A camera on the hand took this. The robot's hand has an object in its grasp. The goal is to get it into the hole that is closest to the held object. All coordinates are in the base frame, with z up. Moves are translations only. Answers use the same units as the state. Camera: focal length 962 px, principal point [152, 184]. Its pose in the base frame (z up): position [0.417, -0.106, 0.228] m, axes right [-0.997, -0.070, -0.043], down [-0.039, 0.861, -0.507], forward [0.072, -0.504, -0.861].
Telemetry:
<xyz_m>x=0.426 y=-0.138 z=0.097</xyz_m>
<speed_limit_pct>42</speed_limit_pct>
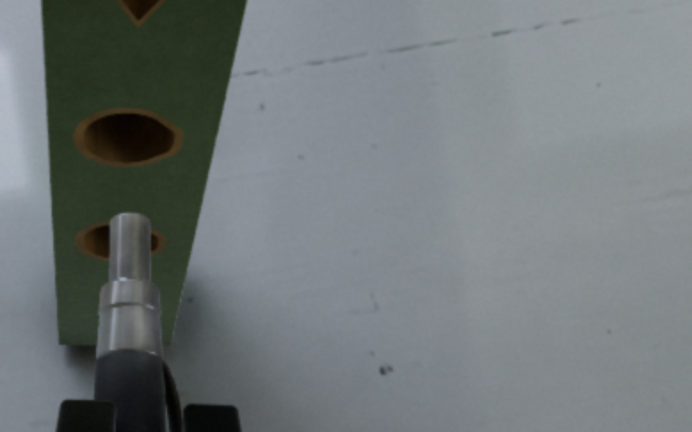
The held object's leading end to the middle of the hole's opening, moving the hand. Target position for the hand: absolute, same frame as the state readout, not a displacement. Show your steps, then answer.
Now at x=0.426 y=-0.138 z=0.097
Move by x=0.003 y=-0.022 z=-0.011
x: 0.426 + 0.003 = 0.429
y: -0.138 - 0.022 = -0.160
z: 0.097 - 0.011 = 0.086
=> x=0.429 y=-0.160 z=0.086
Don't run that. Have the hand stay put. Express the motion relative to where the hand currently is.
x=0.000 y=0.000 z=0.000
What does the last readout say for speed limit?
42%
